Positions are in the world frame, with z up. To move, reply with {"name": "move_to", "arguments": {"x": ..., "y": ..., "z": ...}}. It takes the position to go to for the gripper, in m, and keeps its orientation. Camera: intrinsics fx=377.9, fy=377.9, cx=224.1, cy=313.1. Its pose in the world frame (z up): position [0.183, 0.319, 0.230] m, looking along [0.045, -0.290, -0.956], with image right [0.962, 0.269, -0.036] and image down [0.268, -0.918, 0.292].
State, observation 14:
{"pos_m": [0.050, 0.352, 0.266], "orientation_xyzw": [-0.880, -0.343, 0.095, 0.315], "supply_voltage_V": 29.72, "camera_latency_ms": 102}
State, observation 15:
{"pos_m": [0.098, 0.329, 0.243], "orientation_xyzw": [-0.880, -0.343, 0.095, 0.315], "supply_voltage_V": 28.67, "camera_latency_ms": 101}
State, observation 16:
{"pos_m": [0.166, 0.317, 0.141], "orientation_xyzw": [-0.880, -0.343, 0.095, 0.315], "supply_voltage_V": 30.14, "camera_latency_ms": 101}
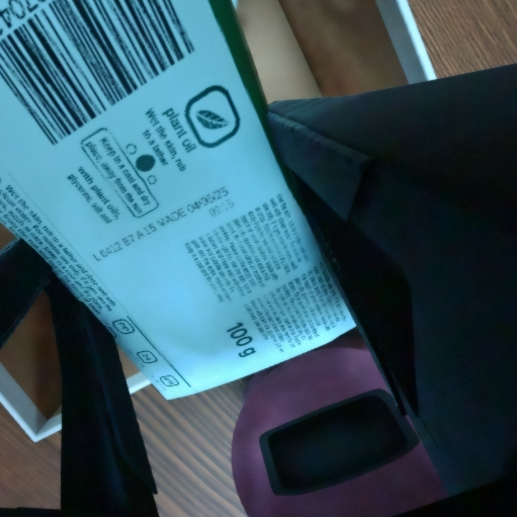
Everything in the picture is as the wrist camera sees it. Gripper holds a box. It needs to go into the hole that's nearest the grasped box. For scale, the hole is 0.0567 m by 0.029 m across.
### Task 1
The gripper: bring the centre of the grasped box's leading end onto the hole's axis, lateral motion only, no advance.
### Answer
{"name": "move_to", "arguments": {"x": 0.171, "y": 0.321, "z": 0.142}}
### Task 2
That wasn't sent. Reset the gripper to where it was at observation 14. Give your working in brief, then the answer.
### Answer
Now at [0.166, 0.317, 0.141]
Move by [-0.116, 0.035, 0.125]
x: 0.166 - 0.116 = 0.050
y: 0.317 + 0.035 = 0.352
z: 0.141 + 0.125 = 0.266
So: {"name": "move_to", "arguments": {"x": 0.050, "y": 0.352, "z": 0.266}}
